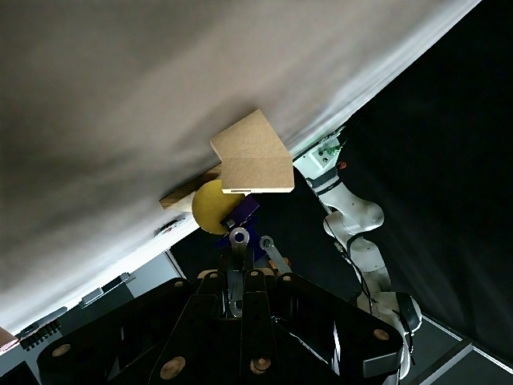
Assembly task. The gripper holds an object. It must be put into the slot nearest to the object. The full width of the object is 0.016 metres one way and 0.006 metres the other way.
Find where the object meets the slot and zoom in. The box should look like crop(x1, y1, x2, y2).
crop(170, 180, 310, 320)
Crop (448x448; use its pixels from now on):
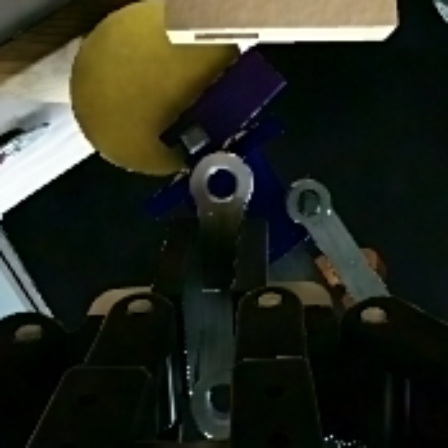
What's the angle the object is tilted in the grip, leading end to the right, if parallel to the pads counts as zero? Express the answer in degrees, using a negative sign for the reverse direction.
0
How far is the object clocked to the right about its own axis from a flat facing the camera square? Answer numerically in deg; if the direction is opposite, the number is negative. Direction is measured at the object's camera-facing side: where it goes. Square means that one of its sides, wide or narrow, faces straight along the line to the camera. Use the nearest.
-5
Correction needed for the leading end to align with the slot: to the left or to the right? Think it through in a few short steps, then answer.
Leading end at [221, 152], slot at [226, 36]
Gap along the axis ≈ 30.3 mm
Pushed straight in, it lands at [220, 39]
Its miss has a component of 5.7 px to the left
Scale that way ≈ 3.72 px/mm
Offset = 5.7 / 3.72 = 1.5 mm
Answer: right
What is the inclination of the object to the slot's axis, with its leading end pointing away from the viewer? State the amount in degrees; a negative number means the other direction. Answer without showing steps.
-2
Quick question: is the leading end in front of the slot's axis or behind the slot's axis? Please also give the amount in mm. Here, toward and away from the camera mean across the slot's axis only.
Can't tell exactly from this view: probably between 7.0 mm in front and 6.0 mm behind. I'd look again from closer, or from another side.
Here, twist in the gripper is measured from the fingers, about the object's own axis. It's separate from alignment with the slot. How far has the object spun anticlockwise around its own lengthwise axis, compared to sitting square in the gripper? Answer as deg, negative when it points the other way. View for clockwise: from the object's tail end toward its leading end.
2
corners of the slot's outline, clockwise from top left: [192, 33], [258, 32], [258, 39], [194, 40]
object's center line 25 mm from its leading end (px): [222, 252]
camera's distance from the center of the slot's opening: 17.3 cm
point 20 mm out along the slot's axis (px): [227, 111]
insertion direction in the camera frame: [-0.03, -0.97, 0.23]
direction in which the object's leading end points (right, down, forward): [-0.03, -0.98, 0.20]
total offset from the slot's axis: 4.0 mm
